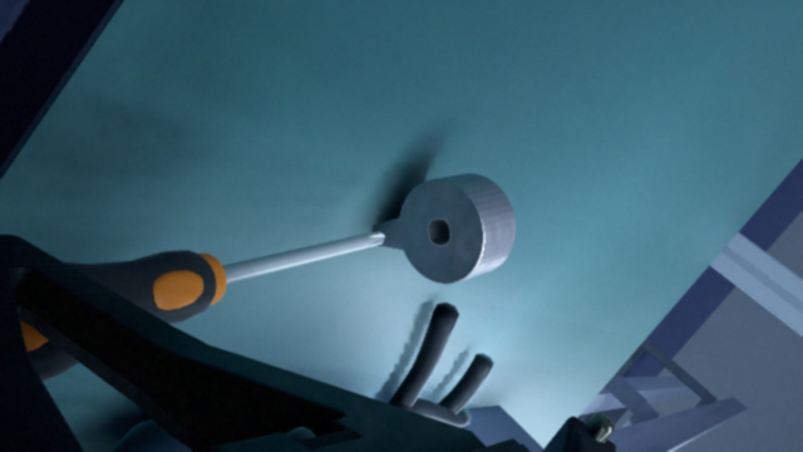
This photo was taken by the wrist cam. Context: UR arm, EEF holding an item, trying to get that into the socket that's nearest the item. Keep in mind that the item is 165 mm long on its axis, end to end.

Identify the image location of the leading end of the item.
(383, 236)

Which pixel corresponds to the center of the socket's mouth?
(439, 232)

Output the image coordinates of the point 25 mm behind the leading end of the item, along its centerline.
(339, 247)

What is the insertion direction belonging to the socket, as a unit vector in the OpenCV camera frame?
[0.62, -0.15, 0.77]

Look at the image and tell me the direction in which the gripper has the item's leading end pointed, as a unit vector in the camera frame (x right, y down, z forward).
[0.47, -0.10, 0.88]

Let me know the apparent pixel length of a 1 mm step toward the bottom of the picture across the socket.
3.2

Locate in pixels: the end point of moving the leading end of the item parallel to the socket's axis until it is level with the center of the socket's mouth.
(421, 227)

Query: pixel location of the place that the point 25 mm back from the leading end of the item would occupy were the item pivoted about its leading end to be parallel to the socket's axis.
(325, 250)

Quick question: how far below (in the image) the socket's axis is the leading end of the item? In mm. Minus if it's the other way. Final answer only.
-3

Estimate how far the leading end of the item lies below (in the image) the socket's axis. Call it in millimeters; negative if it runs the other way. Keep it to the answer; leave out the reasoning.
-3

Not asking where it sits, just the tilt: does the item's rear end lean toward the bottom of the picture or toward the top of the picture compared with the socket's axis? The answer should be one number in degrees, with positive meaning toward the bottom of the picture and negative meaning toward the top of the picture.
0

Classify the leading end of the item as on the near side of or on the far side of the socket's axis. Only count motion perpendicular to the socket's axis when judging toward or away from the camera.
Far side

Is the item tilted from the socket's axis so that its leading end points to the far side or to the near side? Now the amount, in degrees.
Far side, 11 degrees
